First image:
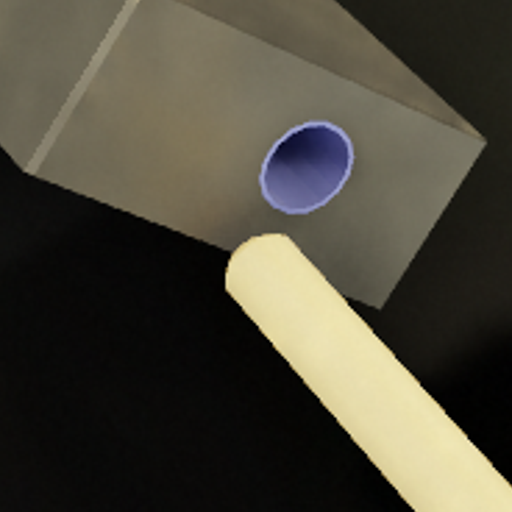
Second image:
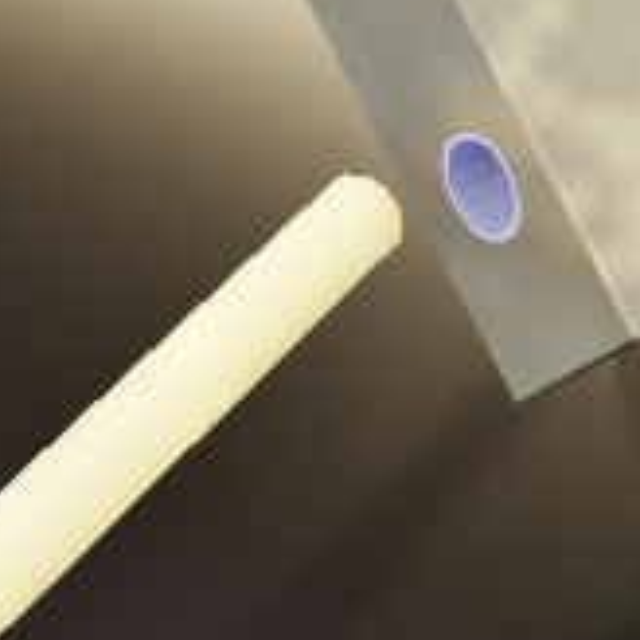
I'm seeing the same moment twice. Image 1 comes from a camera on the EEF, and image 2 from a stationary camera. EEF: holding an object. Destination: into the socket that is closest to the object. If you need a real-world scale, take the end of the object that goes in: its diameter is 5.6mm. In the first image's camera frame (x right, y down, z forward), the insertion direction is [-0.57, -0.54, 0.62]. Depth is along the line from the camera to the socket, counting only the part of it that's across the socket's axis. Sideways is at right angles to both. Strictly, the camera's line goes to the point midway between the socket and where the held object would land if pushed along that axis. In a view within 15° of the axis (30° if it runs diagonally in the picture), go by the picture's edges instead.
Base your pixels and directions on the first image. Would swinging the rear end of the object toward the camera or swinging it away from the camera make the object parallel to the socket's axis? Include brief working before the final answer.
If it were straight, the object would be seen about 42° from end-on
It's seen about 60° from end-on
Its rear end leans 60 - 42 = 18° away from the camera, so its leading end points toward the camera
Answer: Toward

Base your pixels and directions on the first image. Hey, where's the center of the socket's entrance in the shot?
(307, 167)

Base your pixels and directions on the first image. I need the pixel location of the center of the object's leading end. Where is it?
(249, 255)

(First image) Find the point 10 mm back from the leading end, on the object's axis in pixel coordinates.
(337, 355)

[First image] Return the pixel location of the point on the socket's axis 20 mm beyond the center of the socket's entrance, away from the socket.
(456, 316)

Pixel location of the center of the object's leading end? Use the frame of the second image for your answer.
(379, 199)

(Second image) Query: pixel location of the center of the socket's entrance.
(481, 187)

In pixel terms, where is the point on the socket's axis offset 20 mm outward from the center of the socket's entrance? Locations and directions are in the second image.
(222, 308)

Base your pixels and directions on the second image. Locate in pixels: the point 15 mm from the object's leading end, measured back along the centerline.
(215, 356)

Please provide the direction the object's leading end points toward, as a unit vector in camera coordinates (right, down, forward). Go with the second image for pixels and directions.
[0.63, -0.63, 0.45]

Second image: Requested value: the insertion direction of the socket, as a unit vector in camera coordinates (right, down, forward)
[0.73, -0.36, 0.59]

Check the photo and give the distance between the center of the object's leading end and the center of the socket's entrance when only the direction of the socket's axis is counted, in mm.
2.8 mm

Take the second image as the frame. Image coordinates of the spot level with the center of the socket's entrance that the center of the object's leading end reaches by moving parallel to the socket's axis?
(413, 183)

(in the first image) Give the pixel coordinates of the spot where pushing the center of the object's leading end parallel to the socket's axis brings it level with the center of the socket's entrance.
(230, 234)

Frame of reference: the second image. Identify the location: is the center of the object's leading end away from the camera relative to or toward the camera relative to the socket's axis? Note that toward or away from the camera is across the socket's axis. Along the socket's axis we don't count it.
Away

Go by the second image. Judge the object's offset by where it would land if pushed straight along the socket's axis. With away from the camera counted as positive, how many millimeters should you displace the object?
-6.5 mm
